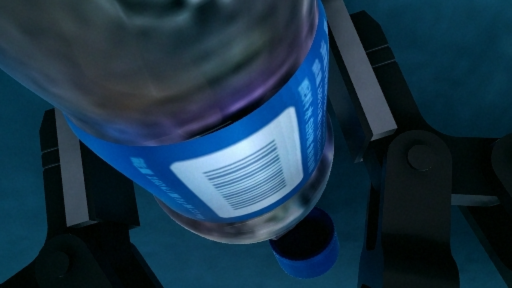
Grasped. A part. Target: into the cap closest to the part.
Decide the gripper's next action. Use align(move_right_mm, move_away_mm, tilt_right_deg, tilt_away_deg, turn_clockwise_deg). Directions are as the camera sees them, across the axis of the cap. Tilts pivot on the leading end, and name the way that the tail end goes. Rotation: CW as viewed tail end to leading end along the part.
align(9.4, -2.8, 0, 19, 0)
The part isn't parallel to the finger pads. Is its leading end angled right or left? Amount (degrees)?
right, 1°
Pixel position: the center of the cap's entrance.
(300, 231)
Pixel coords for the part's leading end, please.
(270, 211)
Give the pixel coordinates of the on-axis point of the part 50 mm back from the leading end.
(244, 158)
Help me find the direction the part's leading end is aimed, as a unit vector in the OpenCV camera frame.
[0.20, 0.50, 0.84]
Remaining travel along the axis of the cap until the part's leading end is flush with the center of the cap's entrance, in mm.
16.8 mm
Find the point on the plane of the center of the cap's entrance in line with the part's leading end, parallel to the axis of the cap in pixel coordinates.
(280, 234)
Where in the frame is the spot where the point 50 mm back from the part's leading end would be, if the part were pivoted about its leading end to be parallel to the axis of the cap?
(233, 124)
